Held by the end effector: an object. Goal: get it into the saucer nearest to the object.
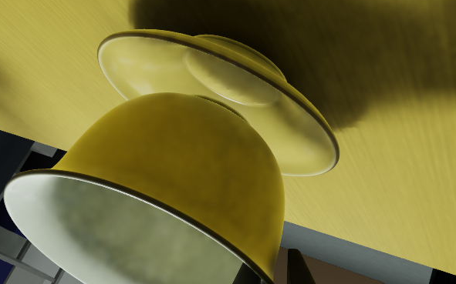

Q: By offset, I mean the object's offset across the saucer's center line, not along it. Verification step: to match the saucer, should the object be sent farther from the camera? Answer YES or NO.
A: YES

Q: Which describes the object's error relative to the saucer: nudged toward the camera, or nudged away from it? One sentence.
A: It's nudged toward the camera.

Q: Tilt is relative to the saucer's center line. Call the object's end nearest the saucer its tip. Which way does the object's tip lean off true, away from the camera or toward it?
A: Away

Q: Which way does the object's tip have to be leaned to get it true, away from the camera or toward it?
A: Toward
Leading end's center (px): (211, 126)
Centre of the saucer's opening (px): (213, 114)
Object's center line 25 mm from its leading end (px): (183, 183)
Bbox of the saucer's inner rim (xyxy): [101, 38, 331, 174]
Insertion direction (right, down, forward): [0.40, -0.82, 0.40]
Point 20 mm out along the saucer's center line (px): (189, 162)
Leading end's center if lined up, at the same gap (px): (206, 127)
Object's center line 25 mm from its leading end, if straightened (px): (180, 188)
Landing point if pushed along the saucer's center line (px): (217, 112)
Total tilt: 15°
